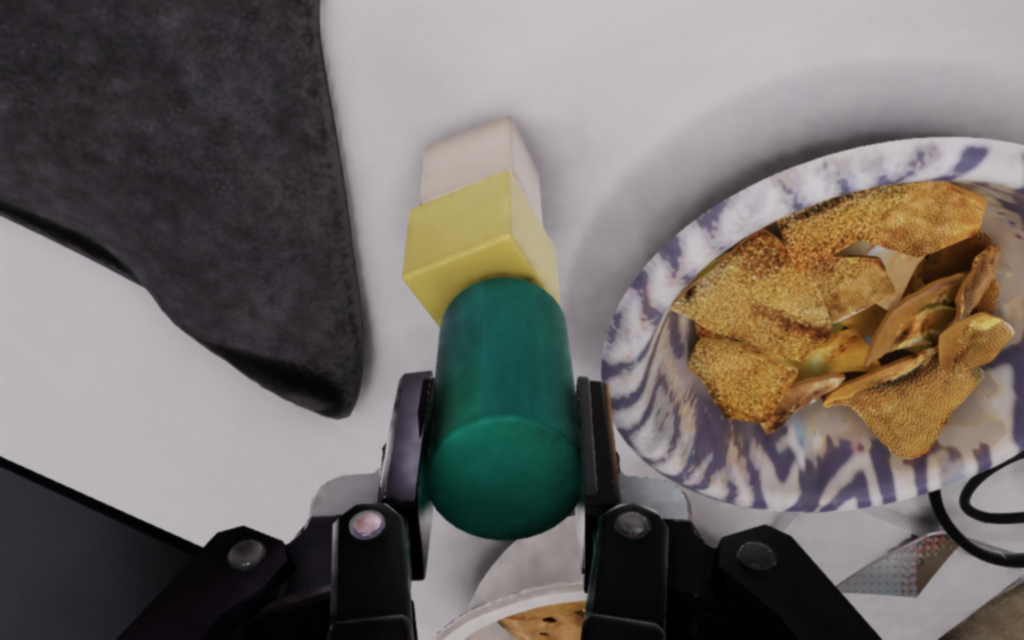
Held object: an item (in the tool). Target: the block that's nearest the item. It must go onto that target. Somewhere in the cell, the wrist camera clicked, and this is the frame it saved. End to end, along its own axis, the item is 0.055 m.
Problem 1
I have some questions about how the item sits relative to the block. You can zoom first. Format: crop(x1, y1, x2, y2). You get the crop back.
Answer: crop(250, 80, 810, 640)
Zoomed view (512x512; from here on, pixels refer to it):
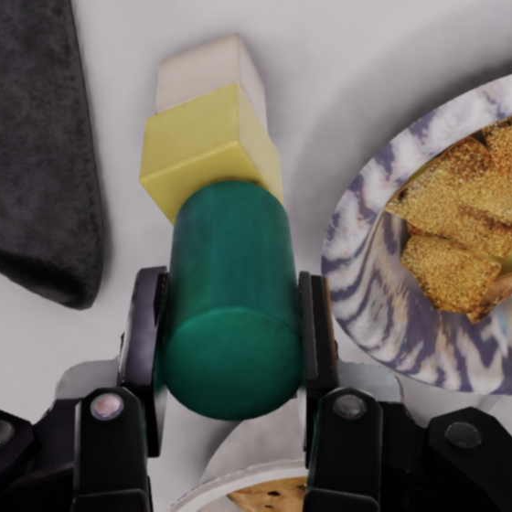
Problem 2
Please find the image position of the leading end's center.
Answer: (231, 230)
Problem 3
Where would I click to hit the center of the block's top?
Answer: (213, 199)
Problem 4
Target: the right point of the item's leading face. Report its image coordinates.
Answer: (289, 232)
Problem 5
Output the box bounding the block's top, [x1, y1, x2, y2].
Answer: [137, 141, 285, 251]
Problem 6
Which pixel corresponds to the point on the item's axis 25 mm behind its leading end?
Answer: (231, 282)
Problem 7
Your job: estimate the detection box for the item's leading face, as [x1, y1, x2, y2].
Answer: [173, 179, 289, 278]
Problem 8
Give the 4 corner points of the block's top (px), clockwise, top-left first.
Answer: (137, 179), (239, 141), (285, 219), (189, 251)
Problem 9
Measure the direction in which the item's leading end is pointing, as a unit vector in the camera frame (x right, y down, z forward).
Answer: [0.00, -0.49, 0.87]
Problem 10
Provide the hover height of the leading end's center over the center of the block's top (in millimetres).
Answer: 7.2
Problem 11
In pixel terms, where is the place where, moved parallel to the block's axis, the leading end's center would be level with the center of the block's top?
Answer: (232, 212)
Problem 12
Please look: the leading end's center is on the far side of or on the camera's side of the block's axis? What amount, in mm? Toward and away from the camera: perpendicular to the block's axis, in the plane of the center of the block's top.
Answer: 4.3 mm to the far side
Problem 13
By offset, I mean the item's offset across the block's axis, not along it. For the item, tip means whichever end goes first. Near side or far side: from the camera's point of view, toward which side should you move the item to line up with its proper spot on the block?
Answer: Near side
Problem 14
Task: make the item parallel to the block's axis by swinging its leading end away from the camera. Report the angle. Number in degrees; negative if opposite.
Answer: -14
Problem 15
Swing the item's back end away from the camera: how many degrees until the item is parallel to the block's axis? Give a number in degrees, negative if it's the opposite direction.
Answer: 14
